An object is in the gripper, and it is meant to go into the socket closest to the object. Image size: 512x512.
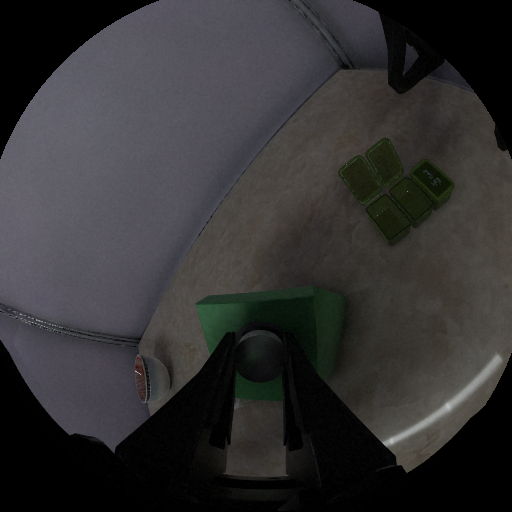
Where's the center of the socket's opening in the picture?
[262, 346]

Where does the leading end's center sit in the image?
[260, 352]

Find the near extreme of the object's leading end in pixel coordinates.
[267, 330]

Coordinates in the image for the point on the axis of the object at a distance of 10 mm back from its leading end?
[260, 358]

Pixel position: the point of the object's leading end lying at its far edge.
[253, 373]

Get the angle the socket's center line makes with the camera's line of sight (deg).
37

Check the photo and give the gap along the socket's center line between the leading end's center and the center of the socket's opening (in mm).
7

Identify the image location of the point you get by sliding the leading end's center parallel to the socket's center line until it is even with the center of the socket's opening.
[262, 346]

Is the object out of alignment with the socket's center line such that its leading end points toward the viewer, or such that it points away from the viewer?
away

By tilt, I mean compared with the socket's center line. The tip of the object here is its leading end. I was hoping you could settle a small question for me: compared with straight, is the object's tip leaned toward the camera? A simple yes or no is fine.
No

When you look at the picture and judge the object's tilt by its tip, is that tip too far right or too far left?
The tip is too far left.

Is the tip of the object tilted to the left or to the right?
The tip is tilted to the left.
